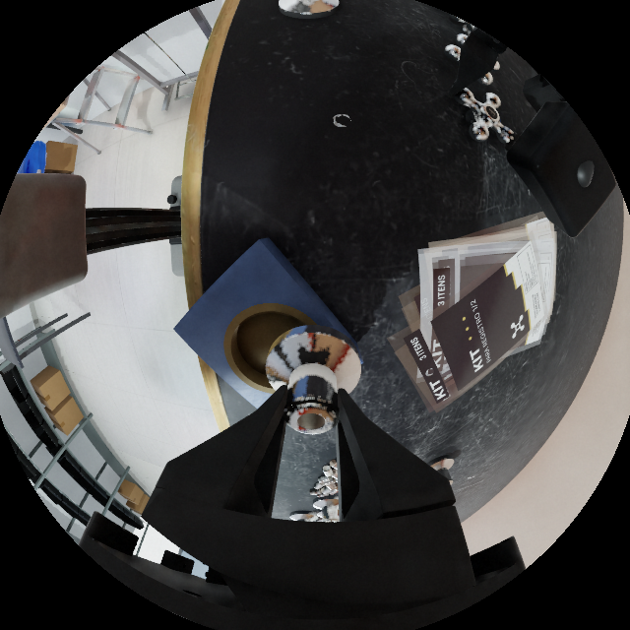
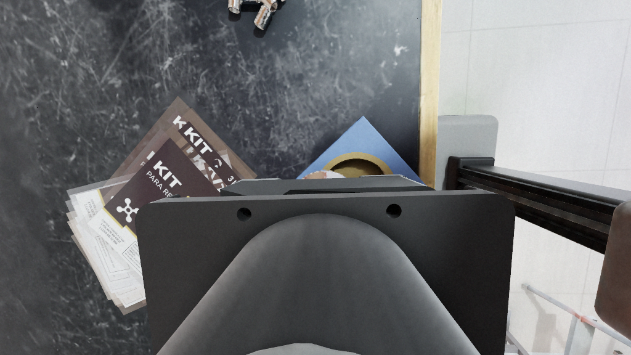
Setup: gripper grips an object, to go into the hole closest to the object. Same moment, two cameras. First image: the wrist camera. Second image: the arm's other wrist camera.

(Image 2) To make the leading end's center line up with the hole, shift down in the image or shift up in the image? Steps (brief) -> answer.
Leading end at [324, 203], hole at [355, 193]
Gap along the axis ≈ 17.8 mm
Pushed straight in, it lands at [325, 198]
Its miss has a component of 5.3 px down in the image
Scale that way ≈ 1.09 px/mm
Offset = 5.3 / 1.09 = 4.9 mm
So: Up

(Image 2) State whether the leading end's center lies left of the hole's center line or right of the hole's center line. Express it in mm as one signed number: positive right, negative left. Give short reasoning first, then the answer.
Leading end at [324, 203], hole at [355, 193]
Gap along the axis ≈ 17.8 mm
Pushed straight in, it lands at [325, 198]
Its miss has a component of 30.2 px left
Scale that way ≈ 1.12 px/mm
Offset = 30.2 / 1.12 = 27.0 mm
So: -27.0

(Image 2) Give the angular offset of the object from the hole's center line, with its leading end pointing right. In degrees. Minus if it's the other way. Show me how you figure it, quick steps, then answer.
Leading end at [324, 203]
10 mm back along its center line: [324, 206]
If it were straight, that would be at [324, 207]
The difference has a component of 0.3 px right
At about 1.28 px/mm, that's 0.3 / 1.28 = 0.2 mm
Its back end leans asin(0.2 / 10) = 1° that way, so its leading end points left
So: -1

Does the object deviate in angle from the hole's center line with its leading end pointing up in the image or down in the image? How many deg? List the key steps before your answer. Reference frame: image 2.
Leading end at [324, 203]
10 mm back along its center line: [324, 206]
If it were straight, that would be at [324, 207]
The difference has a component of 1.1 px up in the image
At about 1.23 px/mm, that's 1.1 / 1.23 = 0.9 mm
Its back end leans asin(0.9 / 10) = 5° that way, so its leading end points down in the image
So: Down, 5°
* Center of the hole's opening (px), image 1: [274, 354]
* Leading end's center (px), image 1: [313, 365]
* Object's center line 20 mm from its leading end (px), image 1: [312, 388]
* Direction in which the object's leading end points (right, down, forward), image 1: [0.02, -0.44, 0.90]
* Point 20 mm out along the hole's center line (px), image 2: [357, 199]
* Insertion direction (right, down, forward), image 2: [0.08, -0.17, 0.98]
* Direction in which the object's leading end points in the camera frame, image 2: [0.06, -0.09, 0.99]
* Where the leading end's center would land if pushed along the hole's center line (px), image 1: [313, 350]
